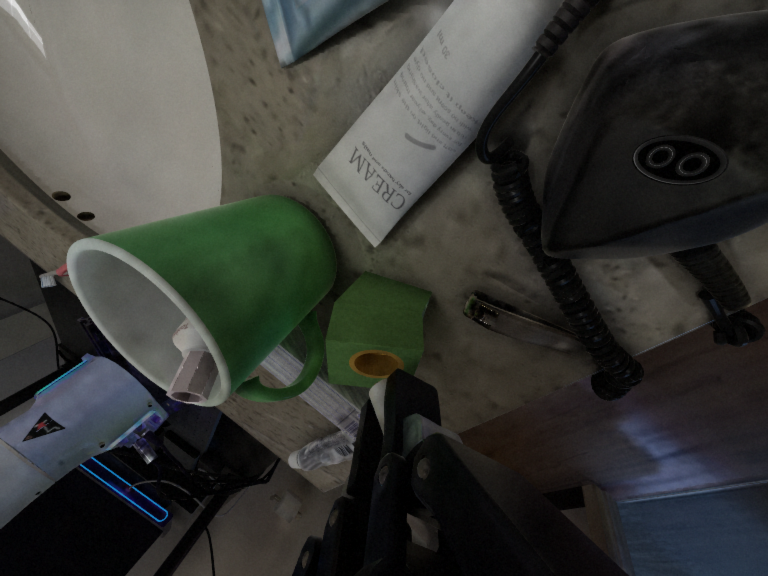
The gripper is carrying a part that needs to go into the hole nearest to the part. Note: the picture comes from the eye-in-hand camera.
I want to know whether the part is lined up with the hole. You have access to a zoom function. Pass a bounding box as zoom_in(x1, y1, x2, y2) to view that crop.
zoom_in(340, 330, 450, 440)
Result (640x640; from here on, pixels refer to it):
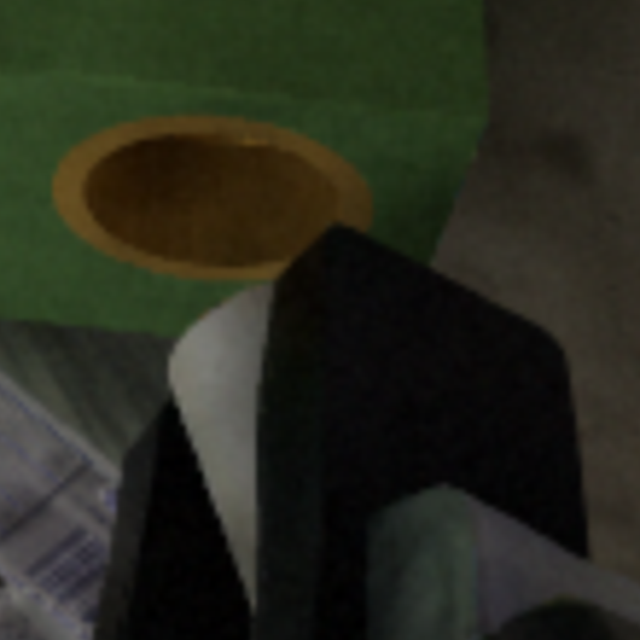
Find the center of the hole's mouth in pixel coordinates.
[211, 203]
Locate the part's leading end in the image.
[274, 335]
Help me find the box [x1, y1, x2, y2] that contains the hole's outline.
[82, 133, 342, 267]
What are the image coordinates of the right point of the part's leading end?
[381, 307]
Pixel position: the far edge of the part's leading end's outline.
[271, 390]
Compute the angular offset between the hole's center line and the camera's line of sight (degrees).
61 degrees
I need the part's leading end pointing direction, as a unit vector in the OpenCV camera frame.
[-0.29, -0.64, 0.71]
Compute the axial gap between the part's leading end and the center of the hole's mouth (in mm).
10 mm
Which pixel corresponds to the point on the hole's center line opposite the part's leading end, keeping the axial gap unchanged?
[201, 319]
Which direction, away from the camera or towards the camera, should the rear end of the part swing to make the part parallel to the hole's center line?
away
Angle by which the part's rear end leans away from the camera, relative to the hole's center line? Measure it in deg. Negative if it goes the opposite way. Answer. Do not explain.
-4
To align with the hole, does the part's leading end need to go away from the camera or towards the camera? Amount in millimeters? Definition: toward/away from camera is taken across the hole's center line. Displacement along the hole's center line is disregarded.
towards, 2 mm
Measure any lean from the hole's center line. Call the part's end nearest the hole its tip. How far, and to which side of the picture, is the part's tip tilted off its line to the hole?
20° to the left
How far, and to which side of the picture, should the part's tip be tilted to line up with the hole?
20° to the right
